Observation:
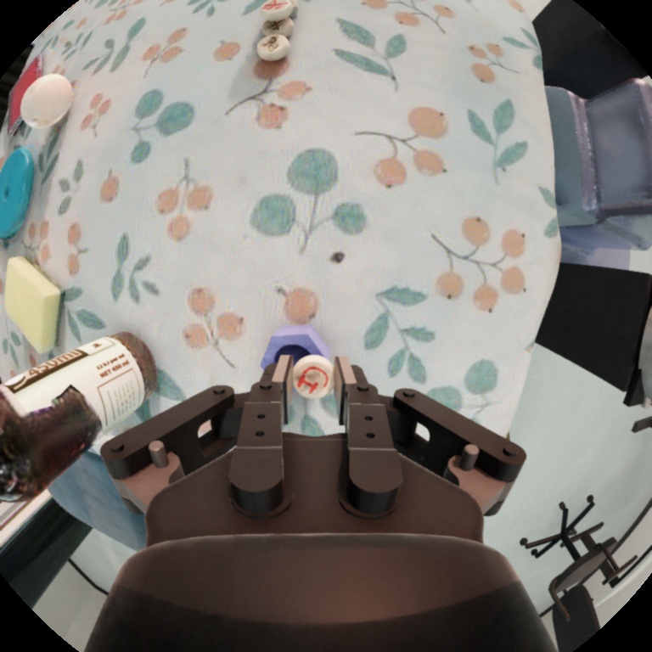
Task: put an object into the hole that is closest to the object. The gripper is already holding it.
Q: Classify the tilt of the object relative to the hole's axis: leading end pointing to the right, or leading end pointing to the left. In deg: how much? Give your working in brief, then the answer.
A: Leading end at [313, 373]
10 mm back along its center line: [313, 380]
If it were straight, that would be at [312, 380]
The difference has a component of 1.4 px to the right
At about 1.87 px/mm, that's 1.4 / 1.87 = 0.7 mm
Its tail end leans asin(0.7 / 10) = 4° that way, so its leading end points to the left
Answer: 4° left
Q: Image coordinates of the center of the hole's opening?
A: [293, 364]
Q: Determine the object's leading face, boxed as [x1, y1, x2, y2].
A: [293, 354, 334, 391]
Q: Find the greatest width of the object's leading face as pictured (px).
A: 41
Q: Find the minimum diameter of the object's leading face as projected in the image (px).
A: 37
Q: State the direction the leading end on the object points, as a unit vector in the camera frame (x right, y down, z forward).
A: [-0.03, -0.24, 0.97]
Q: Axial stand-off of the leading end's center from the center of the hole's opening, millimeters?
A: 12.5 mm
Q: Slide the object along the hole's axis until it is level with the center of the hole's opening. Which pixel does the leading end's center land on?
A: [315, 365]
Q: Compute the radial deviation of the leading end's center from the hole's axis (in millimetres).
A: 13.7
